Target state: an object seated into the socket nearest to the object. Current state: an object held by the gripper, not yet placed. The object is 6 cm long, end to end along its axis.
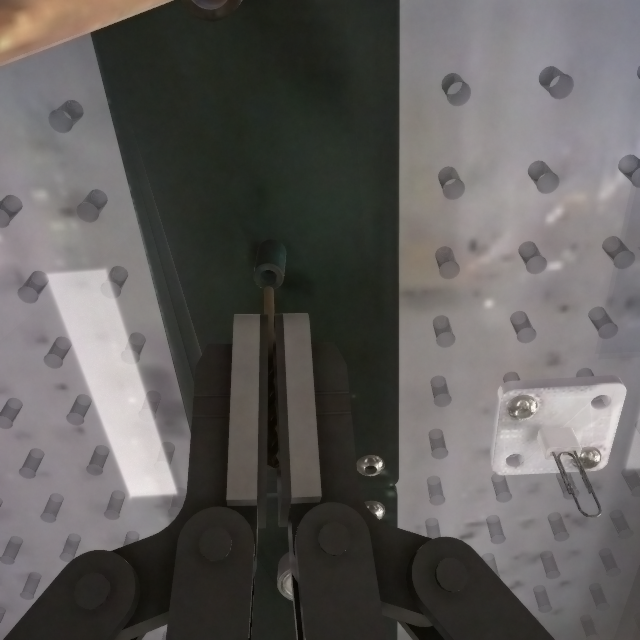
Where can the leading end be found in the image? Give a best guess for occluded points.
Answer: [268, 289]
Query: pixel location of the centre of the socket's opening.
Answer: [268, 277]
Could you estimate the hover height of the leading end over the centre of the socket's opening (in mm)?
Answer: 3.5 mm
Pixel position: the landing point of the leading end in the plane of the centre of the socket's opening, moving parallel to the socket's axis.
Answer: [269, 282]
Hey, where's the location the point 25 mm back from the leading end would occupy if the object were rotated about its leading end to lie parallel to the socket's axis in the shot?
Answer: [261, 348]
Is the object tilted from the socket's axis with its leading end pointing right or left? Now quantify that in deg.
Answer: Left, 5 degrees
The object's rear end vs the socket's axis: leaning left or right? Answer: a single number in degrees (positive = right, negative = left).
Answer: 5
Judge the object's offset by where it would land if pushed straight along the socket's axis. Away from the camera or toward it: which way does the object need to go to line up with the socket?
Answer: toward
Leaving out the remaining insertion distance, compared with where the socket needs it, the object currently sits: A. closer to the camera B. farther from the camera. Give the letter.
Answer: B
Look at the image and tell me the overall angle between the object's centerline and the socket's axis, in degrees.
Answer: 5 degrees
